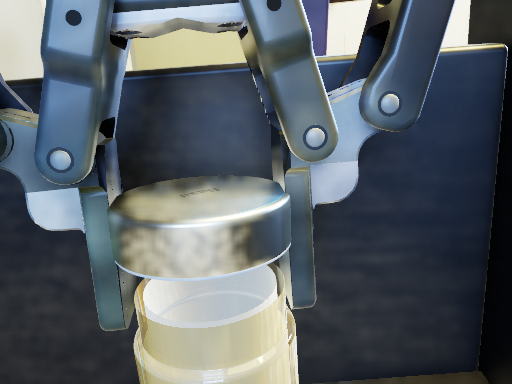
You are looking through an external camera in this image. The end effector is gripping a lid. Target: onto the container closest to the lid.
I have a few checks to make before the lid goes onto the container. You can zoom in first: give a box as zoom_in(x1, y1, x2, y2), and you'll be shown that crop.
zoom_in(80, 104, 360, 384)
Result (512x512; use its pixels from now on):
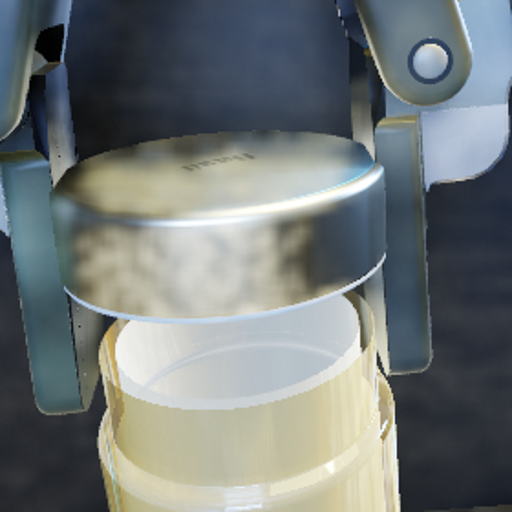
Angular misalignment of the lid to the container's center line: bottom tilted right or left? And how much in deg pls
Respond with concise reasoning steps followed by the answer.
Bottom at [227, 255]
10 mm back along its center line: [221, 186]
If it were straight, that would be at [219, 187]
The difference has a component of 2.2 px right
At about 7.45 px/mm, that's 2.2 / 7.45 = 0.3 mm
Its top leans asin(0.3 / 10) = 2° that way, so its bottom points left
So: left, 2 degrees
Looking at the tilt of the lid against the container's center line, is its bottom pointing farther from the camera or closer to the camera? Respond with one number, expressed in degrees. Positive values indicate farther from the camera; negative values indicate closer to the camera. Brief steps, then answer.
Bottom at [227, 255]
10 mm back along its center line: [221, 186]
If it were straight, that would be at [219, 187]
The difference has a component of 1.5 px farther from the camera
At about 2.39 px/mm, that's 1.5 / 2.39 = 0.6 mm
Its top leans asin(0.6 / 10) = 3° that way, so its bottom points closer to the camera
So: -3
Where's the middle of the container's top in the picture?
[245, 397]
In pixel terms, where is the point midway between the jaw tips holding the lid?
[241, 374]
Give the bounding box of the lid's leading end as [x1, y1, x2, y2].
[61, 207, 387, 325]
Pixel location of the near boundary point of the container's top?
[257, 493]
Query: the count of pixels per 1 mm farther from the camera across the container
3.8
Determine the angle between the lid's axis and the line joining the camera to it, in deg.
70 degrees
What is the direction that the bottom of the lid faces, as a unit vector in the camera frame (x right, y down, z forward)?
[0.05, 0.97, 0.24]
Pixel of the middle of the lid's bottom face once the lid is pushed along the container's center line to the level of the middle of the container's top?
[243, 399]
